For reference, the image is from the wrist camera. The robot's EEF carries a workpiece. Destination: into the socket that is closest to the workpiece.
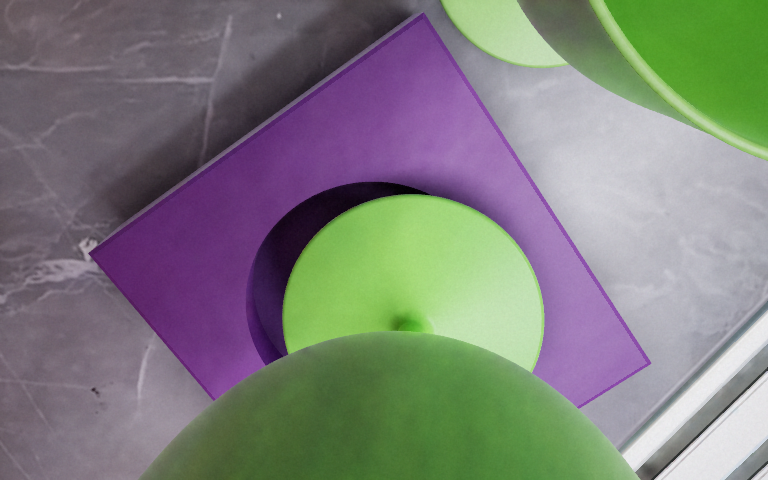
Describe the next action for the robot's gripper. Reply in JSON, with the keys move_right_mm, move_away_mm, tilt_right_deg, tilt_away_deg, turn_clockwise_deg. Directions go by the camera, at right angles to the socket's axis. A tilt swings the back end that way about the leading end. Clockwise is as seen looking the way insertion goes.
{"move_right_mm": -10.9, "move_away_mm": -2.4, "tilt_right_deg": 5, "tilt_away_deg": 3, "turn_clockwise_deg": 0}
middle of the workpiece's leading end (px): [412, 322]
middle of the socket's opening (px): [372, 305]
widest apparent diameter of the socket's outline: 252 px
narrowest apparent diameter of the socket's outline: 236 px
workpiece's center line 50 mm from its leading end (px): [406, 398]
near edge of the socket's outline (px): [354, 182]
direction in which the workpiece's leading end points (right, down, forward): [0.06, -0.24, 0.97]
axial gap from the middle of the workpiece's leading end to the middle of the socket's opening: 12 mm
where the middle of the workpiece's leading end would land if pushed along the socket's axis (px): [409, 307]
